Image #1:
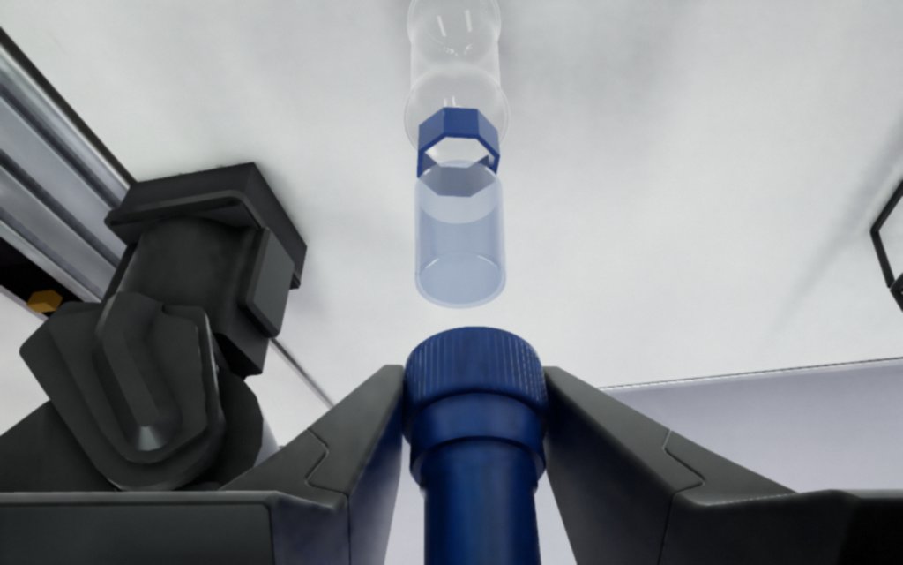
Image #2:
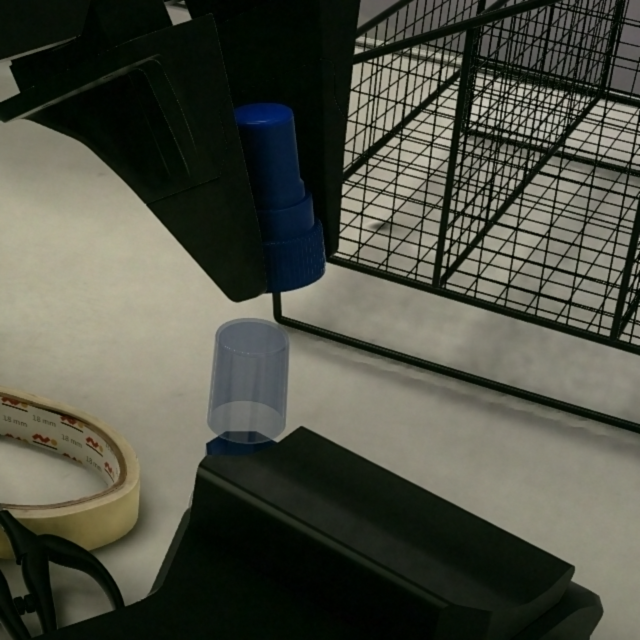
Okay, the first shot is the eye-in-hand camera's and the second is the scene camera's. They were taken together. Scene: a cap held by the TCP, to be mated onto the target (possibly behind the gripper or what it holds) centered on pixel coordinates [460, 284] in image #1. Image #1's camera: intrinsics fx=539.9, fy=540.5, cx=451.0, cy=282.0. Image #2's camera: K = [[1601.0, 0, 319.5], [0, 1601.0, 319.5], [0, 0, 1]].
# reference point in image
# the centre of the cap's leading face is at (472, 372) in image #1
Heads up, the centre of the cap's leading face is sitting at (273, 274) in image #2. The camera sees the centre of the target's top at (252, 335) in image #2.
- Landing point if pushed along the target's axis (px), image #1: (469, 294)
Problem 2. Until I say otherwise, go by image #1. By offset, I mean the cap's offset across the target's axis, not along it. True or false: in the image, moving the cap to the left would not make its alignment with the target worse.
True
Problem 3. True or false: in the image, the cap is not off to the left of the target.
True
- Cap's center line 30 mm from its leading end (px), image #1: (480, 518)
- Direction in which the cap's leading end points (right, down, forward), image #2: [0.07, 0.91, 0.41]
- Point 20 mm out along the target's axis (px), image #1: (462, 364)
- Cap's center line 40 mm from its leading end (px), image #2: (260, 131)
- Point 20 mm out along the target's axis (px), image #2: (257, 271)
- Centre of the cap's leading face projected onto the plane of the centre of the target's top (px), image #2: (268, 337)
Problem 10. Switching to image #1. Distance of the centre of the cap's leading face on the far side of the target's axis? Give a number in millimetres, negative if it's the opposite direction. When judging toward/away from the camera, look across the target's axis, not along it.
4.0
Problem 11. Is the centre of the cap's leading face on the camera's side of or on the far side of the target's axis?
Far side
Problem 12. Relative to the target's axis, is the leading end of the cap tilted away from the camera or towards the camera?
Away
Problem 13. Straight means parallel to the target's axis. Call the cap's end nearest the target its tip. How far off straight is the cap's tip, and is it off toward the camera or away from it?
10.7°, away from the camera
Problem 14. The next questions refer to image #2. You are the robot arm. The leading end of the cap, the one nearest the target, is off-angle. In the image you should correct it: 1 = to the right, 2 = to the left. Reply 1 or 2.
2
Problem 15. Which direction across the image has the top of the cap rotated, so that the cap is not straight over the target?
Left
